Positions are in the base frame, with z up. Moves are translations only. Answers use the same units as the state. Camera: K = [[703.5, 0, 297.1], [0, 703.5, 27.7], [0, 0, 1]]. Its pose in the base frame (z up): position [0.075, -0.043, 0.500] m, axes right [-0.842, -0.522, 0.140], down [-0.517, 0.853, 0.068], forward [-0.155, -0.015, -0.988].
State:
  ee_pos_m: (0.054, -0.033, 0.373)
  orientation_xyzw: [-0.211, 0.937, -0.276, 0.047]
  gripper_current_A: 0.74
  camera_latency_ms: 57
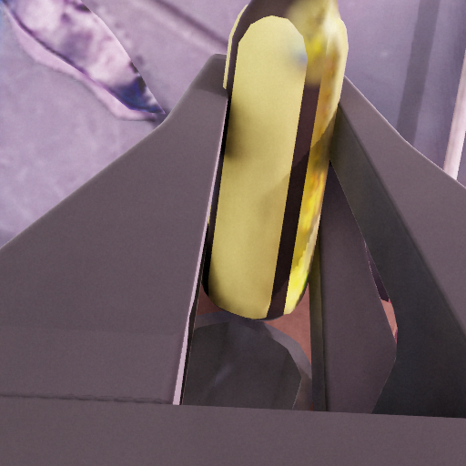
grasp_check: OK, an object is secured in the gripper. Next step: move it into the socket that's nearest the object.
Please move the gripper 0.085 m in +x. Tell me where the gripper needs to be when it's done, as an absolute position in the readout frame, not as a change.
(0.139, -0.033, 0.373)
